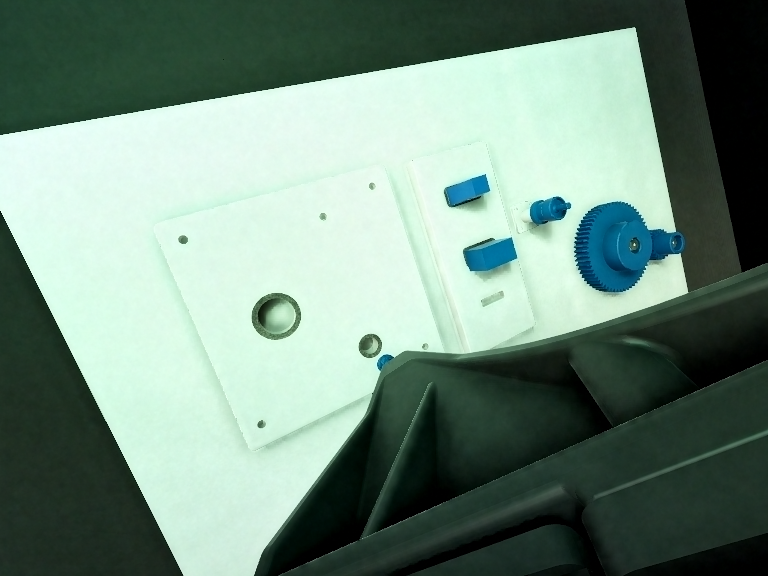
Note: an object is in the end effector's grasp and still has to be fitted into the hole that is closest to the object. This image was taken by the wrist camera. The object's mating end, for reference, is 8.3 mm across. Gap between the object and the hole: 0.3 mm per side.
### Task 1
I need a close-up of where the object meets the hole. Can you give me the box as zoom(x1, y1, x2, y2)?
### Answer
zoom(320, 320, 420, 420)
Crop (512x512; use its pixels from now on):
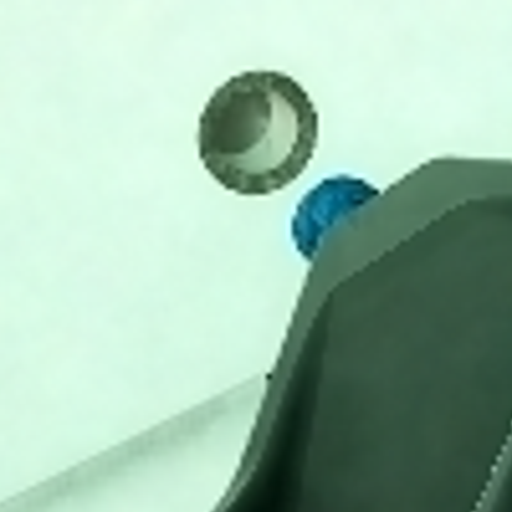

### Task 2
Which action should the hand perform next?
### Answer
Move the object 1.9 mm right and 1.5 mm up in the image. Then push it straight in.
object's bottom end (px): [336, 221]
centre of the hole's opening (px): [258, 132]
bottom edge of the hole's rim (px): [258, 176]
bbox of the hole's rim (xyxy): [216, 89, 299, 175]
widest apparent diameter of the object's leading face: 99 px
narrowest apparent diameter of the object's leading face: 88 px
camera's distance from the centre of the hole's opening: 17.3 cm
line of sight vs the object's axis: 25 deg
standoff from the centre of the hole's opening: 29.1 mm
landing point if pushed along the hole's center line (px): [240, 149]
